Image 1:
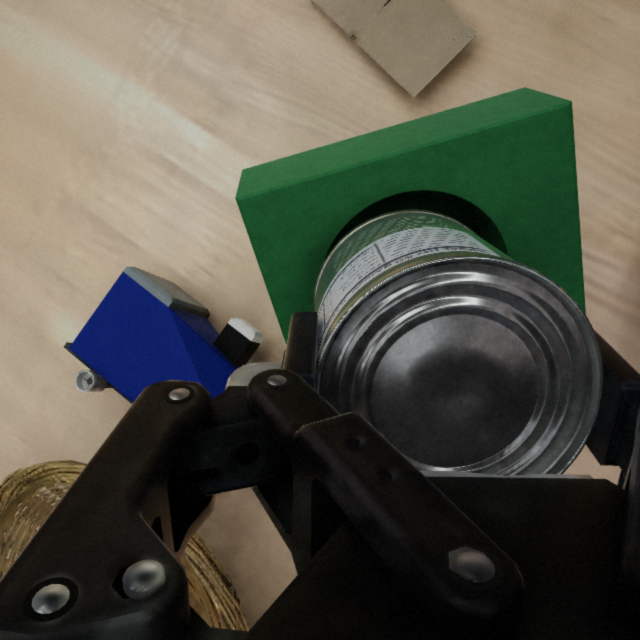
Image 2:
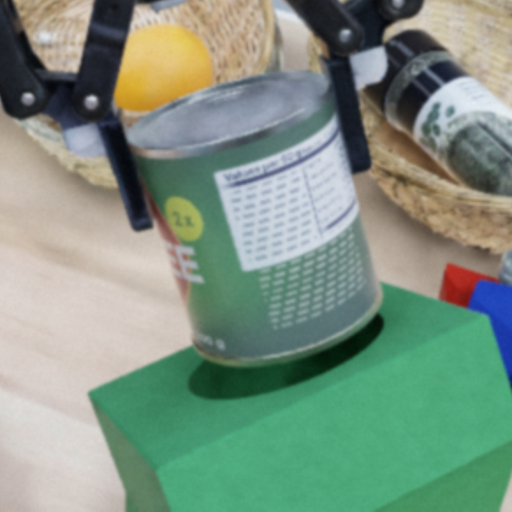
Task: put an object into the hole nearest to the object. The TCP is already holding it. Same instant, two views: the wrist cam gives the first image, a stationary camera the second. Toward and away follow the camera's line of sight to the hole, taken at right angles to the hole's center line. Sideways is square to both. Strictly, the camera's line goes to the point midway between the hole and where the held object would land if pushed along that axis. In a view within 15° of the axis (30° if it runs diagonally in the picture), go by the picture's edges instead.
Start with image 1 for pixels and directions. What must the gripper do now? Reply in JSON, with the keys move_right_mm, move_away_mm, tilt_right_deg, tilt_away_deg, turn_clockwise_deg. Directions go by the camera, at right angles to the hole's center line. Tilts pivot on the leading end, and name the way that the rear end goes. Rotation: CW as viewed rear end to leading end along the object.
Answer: {"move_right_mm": 5.4, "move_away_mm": -0.5, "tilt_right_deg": -2, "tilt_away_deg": 9, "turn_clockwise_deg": 0}
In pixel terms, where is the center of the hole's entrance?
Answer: [415, 284]
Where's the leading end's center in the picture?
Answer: [407, 304]
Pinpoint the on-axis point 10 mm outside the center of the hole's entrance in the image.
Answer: [420, 295]
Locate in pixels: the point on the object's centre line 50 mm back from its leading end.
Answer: [435, 358]
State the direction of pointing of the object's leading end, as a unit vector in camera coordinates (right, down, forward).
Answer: [-0.01, -0.32, 0.95]
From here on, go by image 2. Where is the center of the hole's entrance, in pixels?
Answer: [285, 351]
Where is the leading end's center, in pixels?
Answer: [287, 315]
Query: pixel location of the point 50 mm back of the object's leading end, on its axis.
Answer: [248, 181]
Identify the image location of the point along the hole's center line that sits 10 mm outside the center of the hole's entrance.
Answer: [275, 324]
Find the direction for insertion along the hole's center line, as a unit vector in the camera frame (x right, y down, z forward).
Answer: [0.32, 0.93, 0.18]
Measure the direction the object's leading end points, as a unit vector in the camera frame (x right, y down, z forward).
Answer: [0.26, 0.91, 0.33]
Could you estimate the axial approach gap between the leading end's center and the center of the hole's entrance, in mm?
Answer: 10.6 mm
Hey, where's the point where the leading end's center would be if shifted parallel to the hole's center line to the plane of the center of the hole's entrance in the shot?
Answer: [296, 344]
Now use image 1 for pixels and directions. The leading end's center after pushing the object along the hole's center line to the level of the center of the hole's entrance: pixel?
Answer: [402, 291]
